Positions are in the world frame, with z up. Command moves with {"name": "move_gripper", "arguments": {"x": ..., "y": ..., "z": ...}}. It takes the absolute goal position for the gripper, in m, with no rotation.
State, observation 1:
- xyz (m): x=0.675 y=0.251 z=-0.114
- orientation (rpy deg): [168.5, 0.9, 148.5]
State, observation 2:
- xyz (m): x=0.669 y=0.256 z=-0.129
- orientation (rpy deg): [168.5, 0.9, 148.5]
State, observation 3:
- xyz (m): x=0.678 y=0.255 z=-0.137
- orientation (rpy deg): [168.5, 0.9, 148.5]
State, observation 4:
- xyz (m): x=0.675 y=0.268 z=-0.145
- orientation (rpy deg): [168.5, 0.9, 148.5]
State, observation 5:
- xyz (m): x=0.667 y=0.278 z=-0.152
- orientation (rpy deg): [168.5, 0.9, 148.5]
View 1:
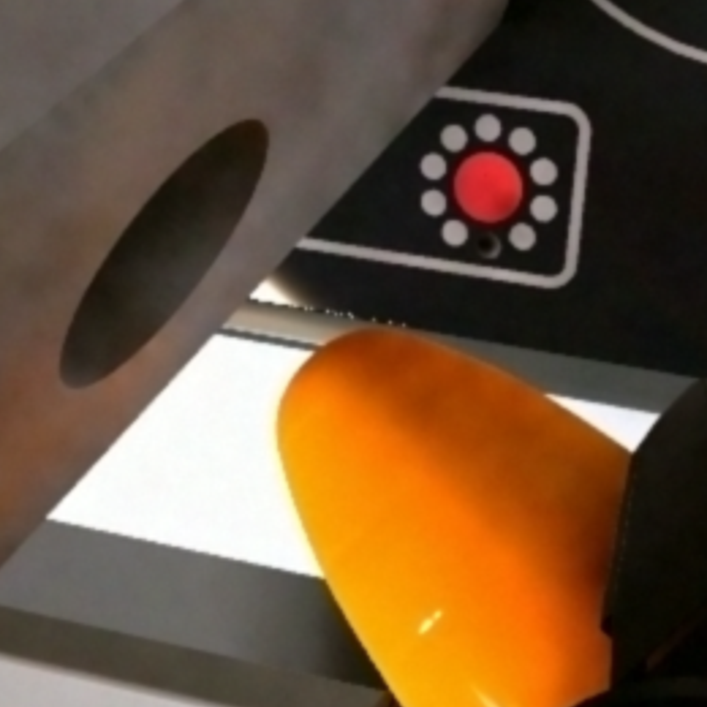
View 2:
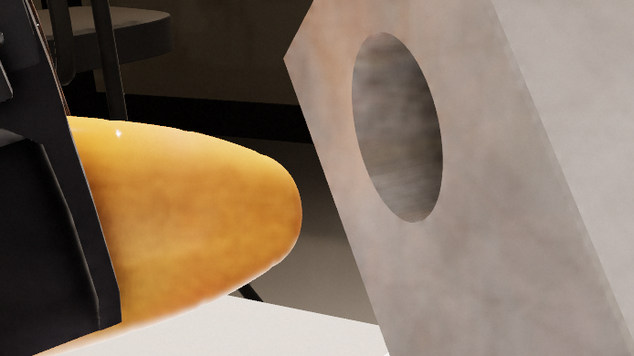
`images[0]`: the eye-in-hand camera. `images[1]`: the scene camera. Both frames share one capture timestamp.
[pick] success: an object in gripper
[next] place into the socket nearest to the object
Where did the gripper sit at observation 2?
x=0.669 y=0.256 z=-0.129
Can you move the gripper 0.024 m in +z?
{"name": "move_gripper", "arguments": {"x": 0.667, "y": 0.278, "z": -0.128}}
